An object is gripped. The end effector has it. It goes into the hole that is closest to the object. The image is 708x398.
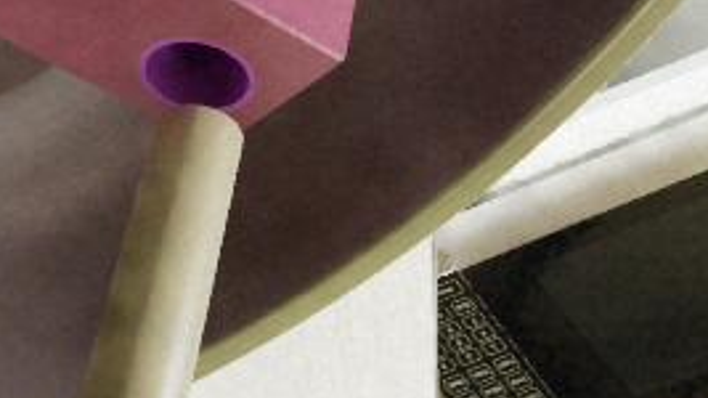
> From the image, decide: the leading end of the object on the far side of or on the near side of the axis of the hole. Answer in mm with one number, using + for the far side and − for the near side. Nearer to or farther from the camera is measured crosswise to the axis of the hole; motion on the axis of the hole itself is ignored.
3.9
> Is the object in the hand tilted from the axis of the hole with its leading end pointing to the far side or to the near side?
far side
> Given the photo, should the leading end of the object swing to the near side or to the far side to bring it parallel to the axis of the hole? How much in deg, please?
near side, 7°
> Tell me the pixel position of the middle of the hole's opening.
(196, 77)
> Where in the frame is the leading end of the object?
(198, 135)
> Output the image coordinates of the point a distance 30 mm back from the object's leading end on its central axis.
(142, 365)
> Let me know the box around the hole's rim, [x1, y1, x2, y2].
[144, 42, 248, 109]
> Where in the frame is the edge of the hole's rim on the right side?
(248, 88)
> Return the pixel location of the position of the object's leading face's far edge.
(191, 162)
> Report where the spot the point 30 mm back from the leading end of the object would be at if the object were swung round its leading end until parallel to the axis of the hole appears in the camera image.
(139, 379)
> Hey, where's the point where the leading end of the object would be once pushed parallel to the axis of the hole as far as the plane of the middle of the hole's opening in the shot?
(207, 100)
